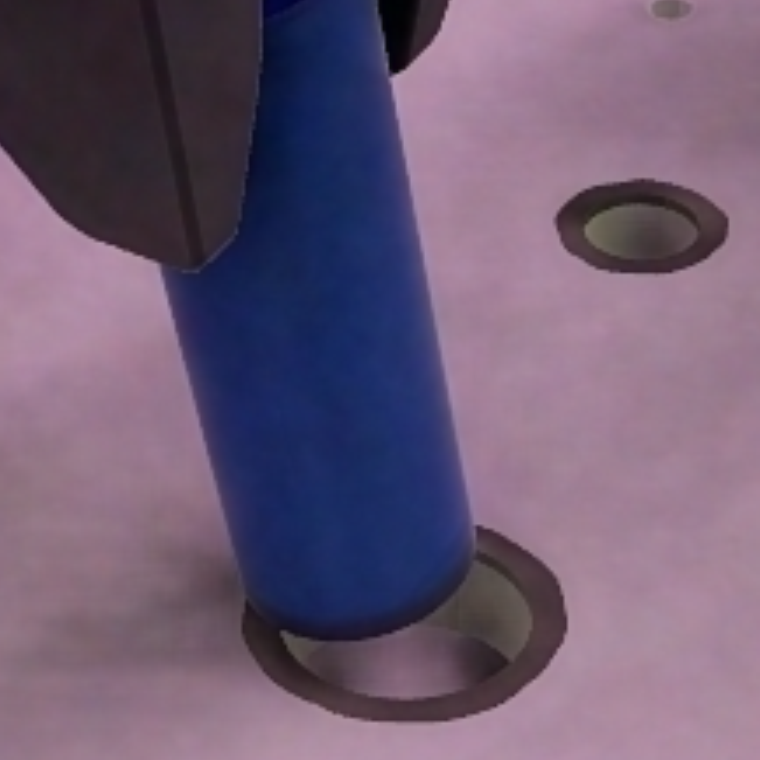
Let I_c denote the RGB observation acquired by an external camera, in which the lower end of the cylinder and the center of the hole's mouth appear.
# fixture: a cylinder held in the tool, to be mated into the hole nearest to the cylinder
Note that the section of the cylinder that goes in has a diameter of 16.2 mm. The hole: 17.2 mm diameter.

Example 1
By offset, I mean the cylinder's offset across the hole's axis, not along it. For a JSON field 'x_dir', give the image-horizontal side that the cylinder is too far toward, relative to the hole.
left
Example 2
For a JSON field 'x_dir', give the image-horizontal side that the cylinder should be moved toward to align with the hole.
right
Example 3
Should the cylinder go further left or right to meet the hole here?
right
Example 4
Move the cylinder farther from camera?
No
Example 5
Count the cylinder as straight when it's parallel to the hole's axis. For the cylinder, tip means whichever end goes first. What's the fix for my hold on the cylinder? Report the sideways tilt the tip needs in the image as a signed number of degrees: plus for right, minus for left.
-9°
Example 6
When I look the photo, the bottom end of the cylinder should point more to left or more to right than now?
left
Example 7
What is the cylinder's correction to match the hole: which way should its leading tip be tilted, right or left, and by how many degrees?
Left, 9 degrees
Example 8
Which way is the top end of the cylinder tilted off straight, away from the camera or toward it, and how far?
Toward the camera, 6 degrees
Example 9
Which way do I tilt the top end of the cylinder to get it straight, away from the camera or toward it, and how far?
Away from the camera, 6 degrees
